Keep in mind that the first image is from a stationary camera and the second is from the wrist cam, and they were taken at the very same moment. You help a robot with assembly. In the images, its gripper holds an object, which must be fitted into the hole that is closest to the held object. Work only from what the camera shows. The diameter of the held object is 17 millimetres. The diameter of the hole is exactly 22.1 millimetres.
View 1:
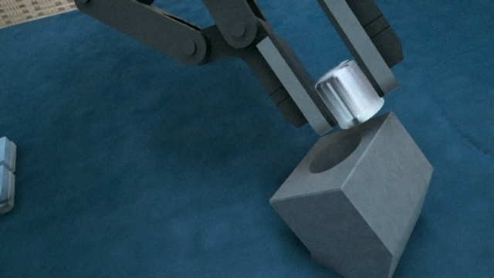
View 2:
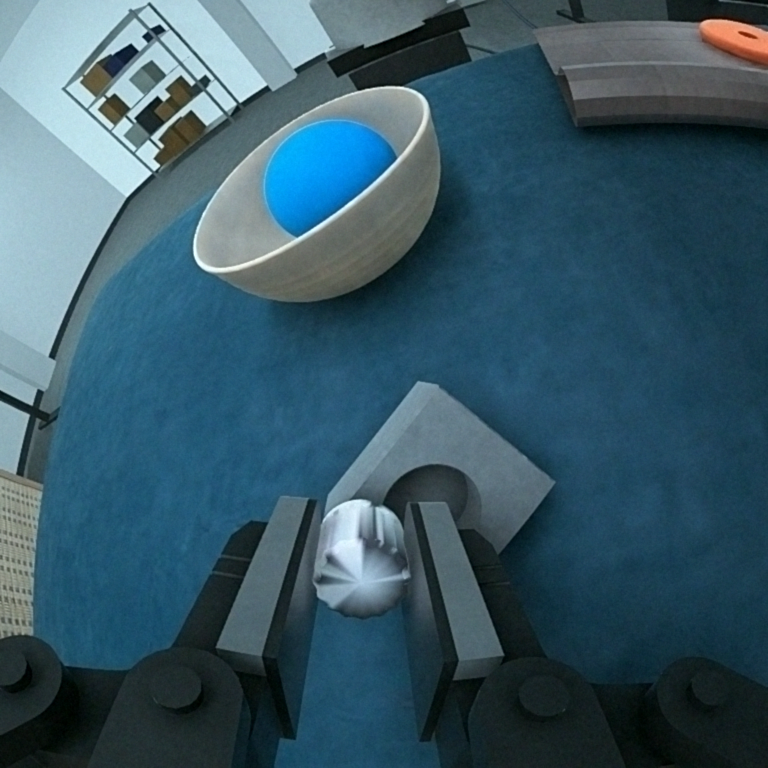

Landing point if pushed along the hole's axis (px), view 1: (370, 125)
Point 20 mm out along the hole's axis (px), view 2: (455, 555)
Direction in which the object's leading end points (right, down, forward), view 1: [0.62, 0.76, 0.19]
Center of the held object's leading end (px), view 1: (361, 113)

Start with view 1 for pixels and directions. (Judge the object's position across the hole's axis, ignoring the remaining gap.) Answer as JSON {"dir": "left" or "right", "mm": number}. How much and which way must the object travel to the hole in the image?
{"dir": "left", "mm": 15.5}

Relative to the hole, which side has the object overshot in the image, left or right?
Right
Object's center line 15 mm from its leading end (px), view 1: (337, 79)
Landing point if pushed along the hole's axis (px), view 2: (360, 528)
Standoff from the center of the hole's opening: 5.6 mm
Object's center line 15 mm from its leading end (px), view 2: (361, 574)
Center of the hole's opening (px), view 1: (334, 152)
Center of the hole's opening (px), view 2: (432, 513)
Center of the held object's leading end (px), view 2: (361, 539)

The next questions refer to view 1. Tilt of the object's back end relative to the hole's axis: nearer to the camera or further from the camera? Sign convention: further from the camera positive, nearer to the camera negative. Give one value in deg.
-2.0

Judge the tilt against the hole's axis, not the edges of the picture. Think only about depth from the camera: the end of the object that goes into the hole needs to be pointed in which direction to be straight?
Toward the camera
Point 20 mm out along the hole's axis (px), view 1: (300, 109)
